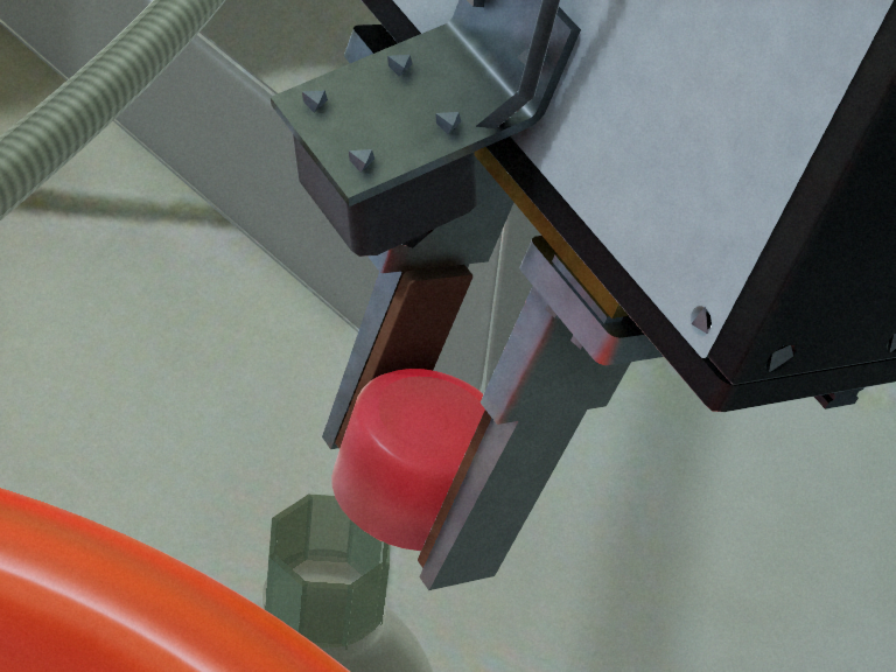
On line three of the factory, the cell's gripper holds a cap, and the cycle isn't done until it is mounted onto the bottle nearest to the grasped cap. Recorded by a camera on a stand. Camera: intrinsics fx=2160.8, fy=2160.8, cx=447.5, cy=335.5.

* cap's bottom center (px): (405, 500)
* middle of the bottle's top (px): (330, 541)
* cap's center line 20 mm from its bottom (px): (432, 428)
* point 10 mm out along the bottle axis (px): (333, 508)
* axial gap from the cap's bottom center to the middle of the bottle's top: 9.4 mm
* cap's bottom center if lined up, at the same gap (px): (333, 510)
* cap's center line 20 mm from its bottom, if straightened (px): (414, 432)
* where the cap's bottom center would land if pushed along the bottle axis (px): (401, 530)
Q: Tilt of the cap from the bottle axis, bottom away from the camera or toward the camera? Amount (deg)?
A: toward, 6°
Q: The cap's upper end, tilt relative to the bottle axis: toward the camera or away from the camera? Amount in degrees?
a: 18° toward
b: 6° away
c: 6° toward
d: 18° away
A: b
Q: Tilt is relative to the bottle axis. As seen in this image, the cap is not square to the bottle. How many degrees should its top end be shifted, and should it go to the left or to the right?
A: 10 degrees, to the left
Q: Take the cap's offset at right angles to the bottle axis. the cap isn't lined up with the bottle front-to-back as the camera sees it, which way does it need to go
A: forward, toward the camera
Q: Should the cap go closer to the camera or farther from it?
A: Closer
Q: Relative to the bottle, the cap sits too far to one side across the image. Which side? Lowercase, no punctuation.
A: right
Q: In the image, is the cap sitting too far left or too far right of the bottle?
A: Right
